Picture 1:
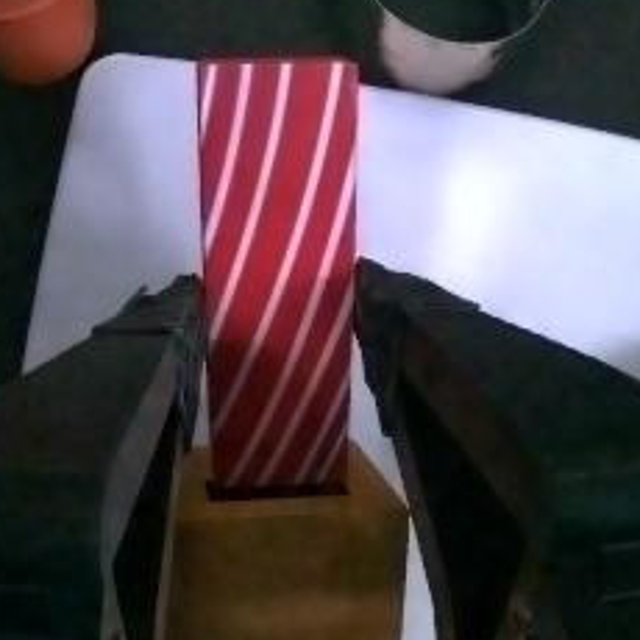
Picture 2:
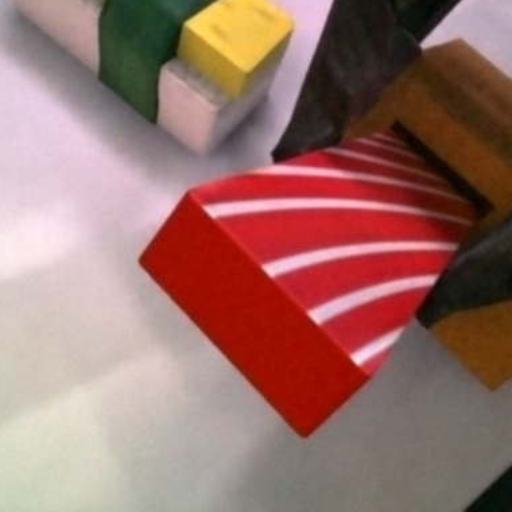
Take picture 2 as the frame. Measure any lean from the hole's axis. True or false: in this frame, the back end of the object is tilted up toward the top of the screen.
True

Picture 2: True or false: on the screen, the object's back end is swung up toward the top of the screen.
True

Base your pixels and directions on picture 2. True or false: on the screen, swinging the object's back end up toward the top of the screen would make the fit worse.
True

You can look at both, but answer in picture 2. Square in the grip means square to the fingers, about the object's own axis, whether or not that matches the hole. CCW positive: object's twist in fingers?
+4°

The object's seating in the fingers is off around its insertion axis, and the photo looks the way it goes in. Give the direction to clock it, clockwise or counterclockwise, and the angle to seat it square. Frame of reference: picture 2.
clockwise, 4°

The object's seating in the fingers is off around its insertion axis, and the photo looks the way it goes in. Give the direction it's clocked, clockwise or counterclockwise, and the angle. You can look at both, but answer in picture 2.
counterclockwise, 4°

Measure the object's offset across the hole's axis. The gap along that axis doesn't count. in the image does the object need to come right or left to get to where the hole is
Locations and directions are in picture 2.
right

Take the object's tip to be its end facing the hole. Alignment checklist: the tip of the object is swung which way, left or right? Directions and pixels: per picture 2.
left

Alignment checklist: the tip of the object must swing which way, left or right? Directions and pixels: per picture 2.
right
